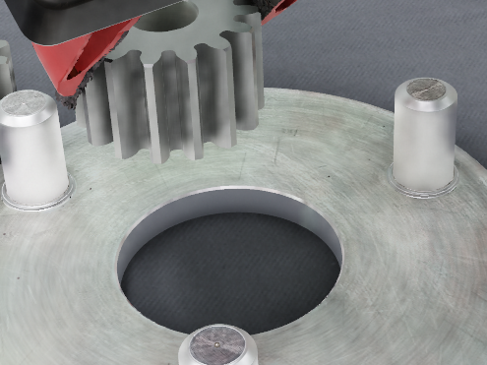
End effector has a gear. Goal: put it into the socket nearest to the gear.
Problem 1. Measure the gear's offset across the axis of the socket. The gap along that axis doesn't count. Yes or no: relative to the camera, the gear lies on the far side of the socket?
Yes
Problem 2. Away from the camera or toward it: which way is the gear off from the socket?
away
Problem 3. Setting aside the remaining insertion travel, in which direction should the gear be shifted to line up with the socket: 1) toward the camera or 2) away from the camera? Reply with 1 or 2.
1
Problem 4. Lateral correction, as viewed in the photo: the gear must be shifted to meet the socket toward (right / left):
Right
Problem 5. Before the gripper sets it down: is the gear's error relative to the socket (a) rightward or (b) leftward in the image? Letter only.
b
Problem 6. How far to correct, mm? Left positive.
-10.6 mm
